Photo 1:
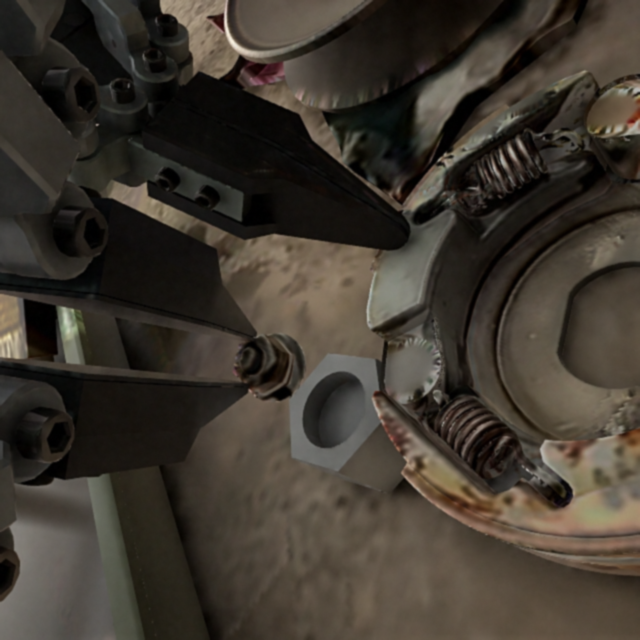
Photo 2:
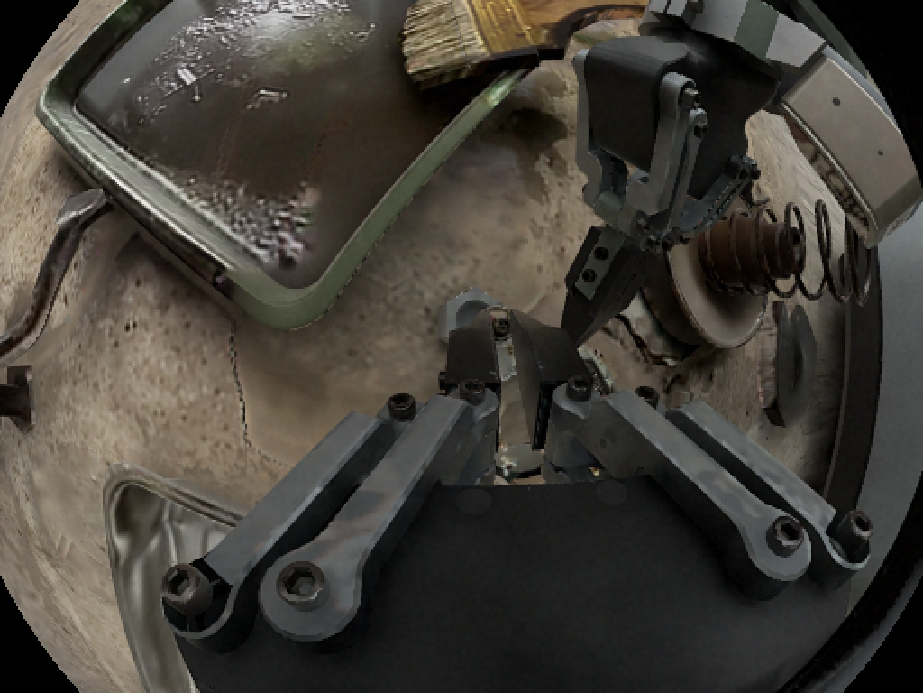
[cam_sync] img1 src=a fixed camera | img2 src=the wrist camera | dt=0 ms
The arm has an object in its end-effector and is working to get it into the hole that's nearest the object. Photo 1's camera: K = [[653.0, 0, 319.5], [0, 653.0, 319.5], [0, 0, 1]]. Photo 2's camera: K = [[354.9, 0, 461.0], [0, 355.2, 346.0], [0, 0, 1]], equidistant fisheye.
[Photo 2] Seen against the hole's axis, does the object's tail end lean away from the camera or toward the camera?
Toward
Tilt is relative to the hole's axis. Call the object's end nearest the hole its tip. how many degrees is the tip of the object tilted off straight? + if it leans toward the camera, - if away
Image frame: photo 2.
-13°
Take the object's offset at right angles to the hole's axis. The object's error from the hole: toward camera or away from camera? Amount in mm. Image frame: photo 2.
Away from camera, 1.4 mm.
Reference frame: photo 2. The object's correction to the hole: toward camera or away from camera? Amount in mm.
Toward camera, 1.4 mm.
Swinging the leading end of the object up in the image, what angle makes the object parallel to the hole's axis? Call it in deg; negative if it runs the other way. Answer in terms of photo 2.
-17
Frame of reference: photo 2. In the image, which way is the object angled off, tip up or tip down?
Tip up
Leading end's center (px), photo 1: [275, 367]
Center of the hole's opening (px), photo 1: [332, 408]
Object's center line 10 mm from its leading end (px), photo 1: [251, 360]
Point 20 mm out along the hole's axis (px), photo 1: [274, 378]
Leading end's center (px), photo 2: [495, 323]
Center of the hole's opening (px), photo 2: [475, 320]
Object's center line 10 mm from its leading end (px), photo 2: [500, 330]
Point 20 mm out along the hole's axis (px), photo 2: [489, 318]
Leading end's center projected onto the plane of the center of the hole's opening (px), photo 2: [479, 325]
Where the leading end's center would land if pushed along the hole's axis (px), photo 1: [341, 403]
